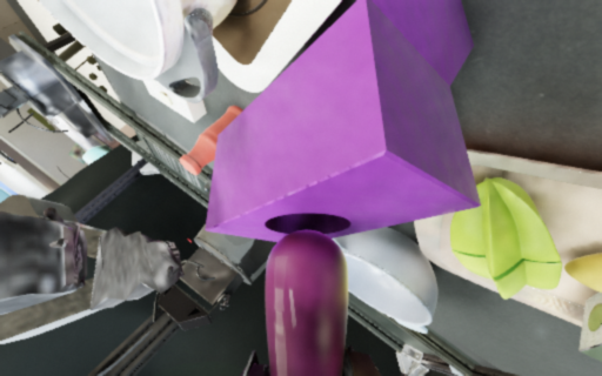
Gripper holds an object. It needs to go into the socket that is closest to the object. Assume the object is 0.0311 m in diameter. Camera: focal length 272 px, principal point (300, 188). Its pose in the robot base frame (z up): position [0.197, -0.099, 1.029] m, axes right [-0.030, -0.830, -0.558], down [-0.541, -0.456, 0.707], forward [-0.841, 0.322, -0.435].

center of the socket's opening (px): (307, 225)
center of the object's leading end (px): (306, 231)
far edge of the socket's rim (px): (307, 234)
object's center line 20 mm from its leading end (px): (306, 283)
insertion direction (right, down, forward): [0.00, -0.93, 0.38]
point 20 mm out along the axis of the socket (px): (308, 277)
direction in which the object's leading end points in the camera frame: [0.01, -0.89, 0.46]
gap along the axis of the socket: 2.1 mm
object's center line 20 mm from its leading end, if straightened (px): (307, 283)
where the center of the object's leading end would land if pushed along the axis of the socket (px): (306, 226)

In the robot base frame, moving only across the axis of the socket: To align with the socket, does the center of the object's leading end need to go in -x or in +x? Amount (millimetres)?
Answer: 1.8 mm +x

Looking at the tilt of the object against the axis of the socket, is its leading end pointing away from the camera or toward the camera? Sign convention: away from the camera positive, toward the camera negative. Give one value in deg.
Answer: 5

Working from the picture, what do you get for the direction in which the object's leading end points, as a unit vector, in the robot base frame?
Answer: [0.09, 0.54, -0.84]

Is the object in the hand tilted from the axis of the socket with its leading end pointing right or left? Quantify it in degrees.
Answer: 1° right

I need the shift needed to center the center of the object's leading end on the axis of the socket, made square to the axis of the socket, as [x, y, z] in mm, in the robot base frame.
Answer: [1.8, -0.5, 0.1]

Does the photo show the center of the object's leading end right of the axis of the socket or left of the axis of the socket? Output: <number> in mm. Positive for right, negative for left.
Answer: -0.4
